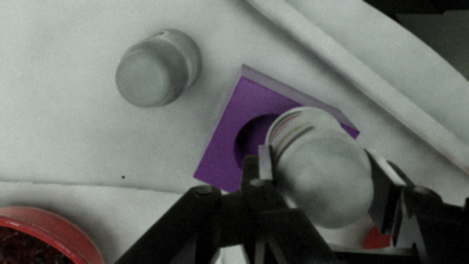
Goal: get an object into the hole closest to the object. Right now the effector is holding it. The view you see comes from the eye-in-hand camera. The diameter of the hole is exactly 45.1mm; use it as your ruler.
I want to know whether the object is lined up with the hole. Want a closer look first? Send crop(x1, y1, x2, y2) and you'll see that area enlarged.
crop(230, 44, 450, 264)
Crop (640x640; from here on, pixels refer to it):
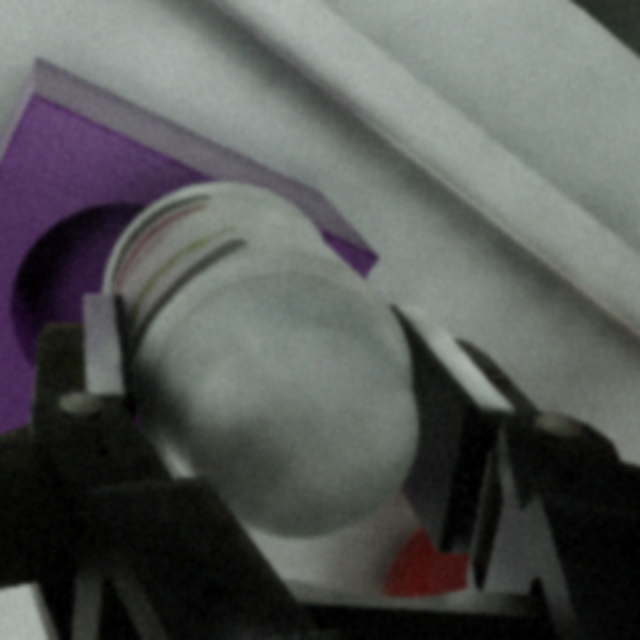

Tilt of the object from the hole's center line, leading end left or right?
Left

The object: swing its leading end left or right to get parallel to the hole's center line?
Right

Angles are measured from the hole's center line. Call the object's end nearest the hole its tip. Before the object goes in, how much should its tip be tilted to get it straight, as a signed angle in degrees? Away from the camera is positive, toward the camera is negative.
-6°

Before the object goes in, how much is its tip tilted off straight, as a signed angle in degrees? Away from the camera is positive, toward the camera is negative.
+6°

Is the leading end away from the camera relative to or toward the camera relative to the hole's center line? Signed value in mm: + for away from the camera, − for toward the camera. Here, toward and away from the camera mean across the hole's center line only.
-2.5

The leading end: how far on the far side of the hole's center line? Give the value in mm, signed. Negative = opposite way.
-2.5

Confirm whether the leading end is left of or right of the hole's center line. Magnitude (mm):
19.0 mm right

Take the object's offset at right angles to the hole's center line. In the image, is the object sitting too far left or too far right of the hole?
Right

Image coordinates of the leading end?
[217, 294]

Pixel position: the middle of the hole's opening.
[120, 308]

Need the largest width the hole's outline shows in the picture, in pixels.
221

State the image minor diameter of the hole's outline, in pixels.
202

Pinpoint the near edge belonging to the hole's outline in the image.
[90, 207]

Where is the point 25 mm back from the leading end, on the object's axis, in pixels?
[240, 333]

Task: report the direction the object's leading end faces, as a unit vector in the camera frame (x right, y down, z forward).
[0.04, -0.22, 0.97]

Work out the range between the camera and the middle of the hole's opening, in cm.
20.9 cm

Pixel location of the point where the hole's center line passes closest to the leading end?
[124, 332]
